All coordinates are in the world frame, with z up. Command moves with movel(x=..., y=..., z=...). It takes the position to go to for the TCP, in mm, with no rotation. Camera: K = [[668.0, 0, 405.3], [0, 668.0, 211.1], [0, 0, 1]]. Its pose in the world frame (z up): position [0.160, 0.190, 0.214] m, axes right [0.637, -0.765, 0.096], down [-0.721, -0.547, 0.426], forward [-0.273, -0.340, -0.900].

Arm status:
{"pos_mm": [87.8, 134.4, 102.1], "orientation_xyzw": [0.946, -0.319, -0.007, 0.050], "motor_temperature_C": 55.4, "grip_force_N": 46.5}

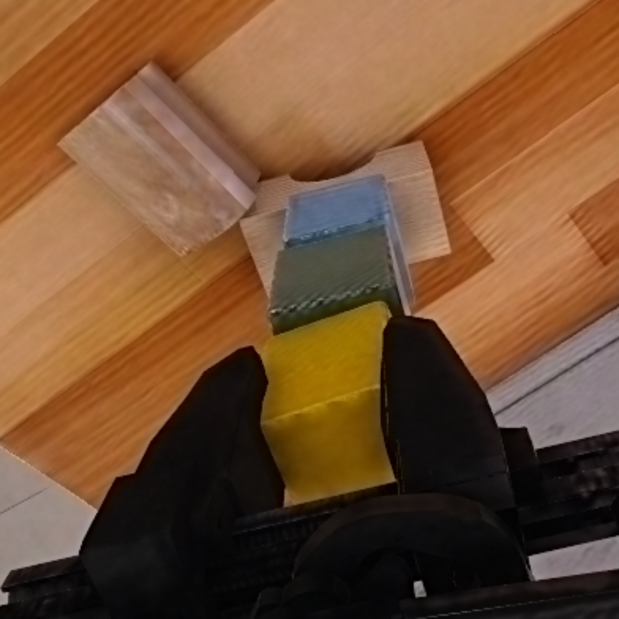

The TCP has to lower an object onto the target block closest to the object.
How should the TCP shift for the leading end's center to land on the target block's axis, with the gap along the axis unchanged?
movel(x=90.7, y=136.7, z=102.1)
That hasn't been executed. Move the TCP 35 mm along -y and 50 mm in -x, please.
movel(x=37.8, y=99.4, z=102.1)
